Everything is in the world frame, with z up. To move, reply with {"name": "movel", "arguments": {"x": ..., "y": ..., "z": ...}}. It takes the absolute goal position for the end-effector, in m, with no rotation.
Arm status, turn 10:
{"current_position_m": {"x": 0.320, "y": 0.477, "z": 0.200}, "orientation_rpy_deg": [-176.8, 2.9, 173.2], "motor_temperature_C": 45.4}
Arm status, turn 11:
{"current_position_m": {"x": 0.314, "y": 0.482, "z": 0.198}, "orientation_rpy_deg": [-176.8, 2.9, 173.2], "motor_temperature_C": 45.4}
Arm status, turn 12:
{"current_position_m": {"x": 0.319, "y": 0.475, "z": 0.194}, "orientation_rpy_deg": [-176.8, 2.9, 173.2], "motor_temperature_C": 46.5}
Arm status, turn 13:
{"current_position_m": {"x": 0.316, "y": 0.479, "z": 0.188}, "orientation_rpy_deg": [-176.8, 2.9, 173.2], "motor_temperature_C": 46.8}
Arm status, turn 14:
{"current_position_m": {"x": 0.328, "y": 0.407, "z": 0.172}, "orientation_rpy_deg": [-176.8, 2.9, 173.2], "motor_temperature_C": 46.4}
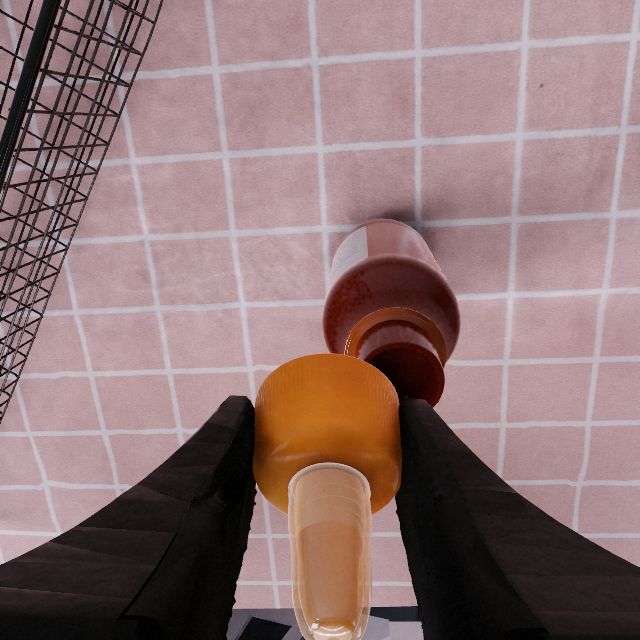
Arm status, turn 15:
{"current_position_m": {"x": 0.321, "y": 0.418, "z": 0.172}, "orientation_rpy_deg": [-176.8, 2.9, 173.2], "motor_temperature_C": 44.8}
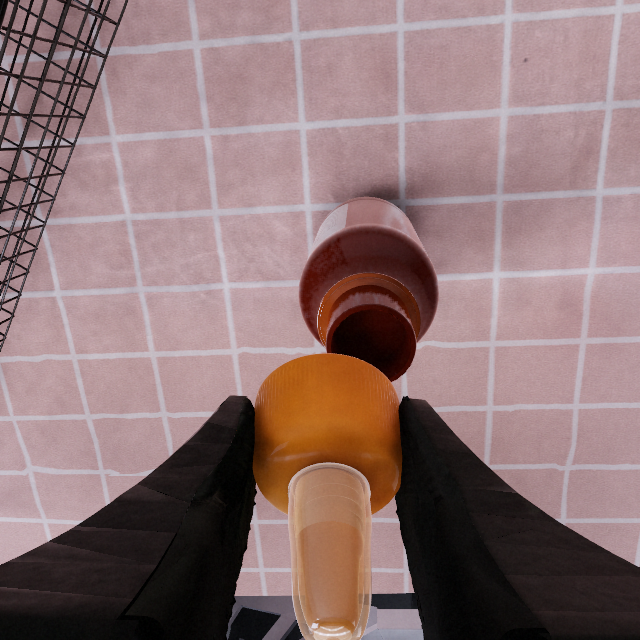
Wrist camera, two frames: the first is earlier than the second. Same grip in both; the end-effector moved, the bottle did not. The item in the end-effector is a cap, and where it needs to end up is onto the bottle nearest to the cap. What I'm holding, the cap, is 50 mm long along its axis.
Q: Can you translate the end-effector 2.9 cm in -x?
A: {"name": "movel", "arguments": {"x": 0.292, "y": 0.418, "z": 0.172}}
